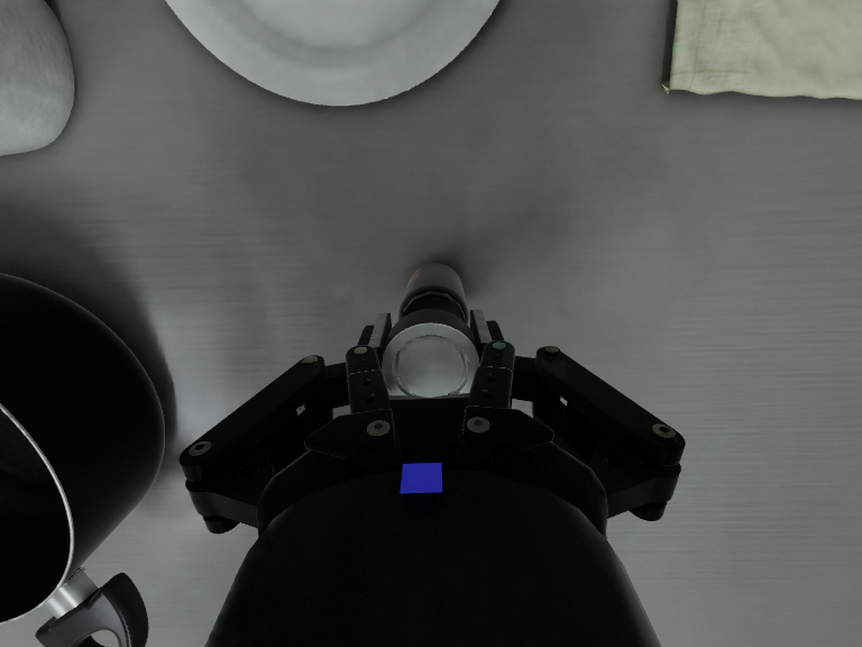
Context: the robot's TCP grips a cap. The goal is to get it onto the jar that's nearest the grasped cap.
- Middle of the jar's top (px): (433, 325)
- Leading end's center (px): (431, 350)
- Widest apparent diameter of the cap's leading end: 91 px
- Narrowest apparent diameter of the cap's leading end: 80 px
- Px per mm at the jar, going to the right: 1.8
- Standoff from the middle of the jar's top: 34 mm
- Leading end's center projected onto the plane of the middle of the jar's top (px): (432, 326)
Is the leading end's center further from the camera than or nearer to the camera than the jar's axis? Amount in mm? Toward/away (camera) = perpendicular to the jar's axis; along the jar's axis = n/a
0 mm
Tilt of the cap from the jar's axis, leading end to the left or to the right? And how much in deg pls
Left, 1 degree
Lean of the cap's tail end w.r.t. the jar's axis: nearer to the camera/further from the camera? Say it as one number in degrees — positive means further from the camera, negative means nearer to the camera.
5
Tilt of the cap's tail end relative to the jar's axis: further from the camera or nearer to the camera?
Further
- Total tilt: 5 degrees
